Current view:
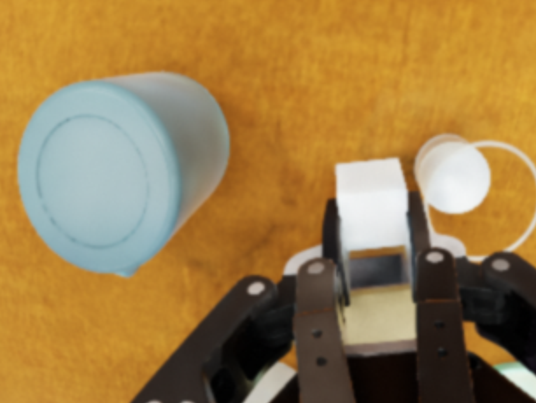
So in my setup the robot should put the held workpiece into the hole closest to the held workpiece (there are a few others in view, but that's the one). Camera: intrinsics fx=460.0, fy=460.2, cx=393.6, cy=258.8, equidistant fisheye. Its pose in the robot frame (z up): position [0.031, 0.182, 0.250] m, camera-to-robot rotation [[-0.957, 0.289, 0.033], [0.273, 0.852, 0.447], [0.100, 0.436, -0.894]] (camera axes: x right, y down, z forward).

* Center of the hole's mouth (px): (373, 270)
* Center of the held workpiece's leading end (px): (373, 229)
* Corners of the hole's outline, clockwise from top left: (342, 260), (400, 254), (409, 282), (343, 289)
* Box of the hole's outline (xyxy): [342, 254, 409, 289]
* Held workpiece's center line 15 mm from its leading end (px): (371, 197)
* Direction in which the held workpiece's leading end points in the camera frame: [0.04, 0.77, 0.64]
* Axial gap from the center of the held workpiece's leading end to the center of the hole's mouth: 20 mm
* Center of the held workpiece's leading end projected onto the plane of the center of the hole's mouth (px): (377, 274)
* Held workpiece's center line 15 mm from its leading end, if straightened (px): (370, 193)
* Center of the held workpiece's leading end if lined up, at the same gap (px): (369, 226)
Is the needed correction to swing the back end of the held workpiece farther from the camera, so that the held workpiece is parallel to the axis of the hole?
Yes
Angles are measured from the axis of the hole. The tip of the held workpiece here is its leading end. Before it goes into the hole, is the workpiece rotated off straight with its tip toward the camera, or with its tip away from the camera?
It's rotated with its tip away from the camera.
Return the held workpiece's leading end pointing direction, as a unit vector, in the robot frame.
[0.20, 0.95, -0.24]
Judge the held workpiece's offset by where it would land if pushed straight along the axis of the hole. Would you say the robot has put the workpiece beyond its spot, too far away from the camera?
No
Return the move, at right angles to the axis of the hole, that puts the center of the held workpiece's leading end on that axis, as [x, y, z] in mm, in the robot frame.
[1.5, -0.3, -3.7]
